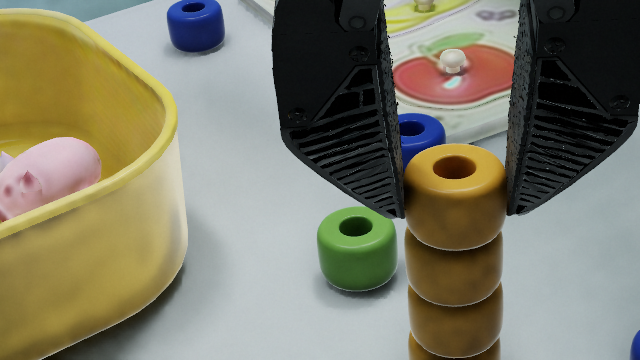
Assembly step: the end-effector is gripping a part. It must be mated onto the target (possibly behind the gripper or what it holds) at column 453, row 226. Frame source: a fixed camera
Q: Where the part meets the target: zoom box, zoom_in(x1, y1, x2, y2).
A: zoom_in(370, 130, 540, 300)
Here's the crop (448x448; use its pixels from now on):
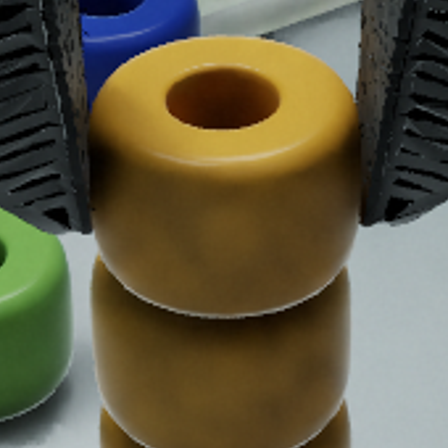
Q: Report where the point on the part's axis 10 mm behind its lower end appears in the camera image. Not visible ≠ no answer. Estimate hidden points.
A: [224, 170]
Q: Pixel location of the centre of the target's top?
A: [218, 253]
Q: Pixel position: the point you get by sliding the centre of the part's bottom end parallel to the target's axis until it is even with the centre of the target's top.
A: [226, 267]
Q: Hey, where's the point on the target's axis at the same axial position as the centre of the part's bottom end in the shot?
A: [218, 235]
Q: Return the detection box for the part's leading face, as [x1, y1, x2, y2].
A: [100, 178, 352, 324]
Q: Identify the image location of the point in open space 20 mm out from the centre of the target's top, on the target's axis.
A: [214, 97]
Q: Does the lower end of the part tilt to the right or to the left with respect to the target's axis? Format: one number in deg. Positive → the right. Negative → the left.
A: 0
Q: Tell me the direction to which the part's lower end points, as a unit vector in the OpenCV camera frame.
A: [0.08, 0.83, 0.55]
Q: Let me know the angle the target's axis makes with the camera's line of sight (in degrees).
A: 54
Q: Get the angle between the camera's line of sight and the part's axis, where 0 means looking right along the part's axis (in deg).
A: 54
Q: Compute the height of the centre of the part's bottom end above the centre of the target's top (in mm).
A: 2.4
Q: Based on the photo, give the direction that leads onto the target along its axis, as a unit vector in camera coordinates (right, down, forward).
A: [0.09, 0.83, 0.55]
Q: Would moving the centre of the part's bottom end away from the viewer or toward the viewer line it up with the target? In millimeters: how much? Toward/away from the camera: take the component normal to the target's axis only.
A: 2.5 mm away
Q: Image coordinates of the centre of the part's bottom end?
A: [225, 249]
